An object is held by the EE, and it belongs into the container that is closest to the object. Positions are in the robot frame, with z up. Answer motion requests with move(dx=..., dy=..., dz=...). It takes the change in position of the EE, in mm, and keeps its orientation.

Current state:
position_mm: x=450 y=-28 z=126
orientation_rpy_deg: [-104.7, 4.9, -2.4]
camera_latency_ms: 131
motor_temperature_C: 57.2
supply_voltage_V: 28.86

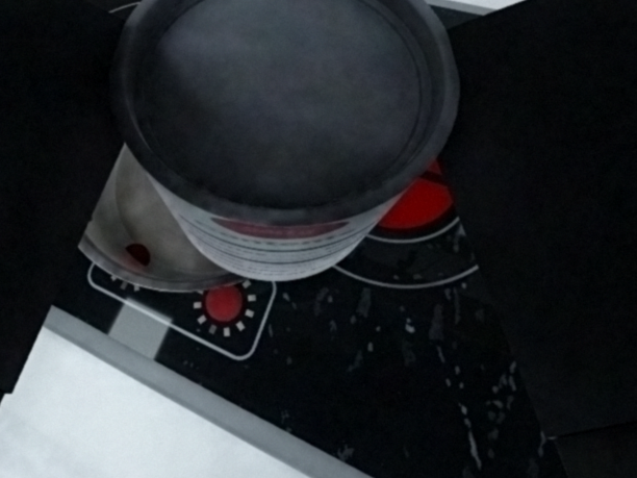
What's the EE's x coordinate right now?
450
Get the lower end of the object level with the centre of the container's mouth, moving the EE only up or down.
move(dx=0, dy=0, dz=-3)
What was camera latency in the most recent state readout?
131 ms
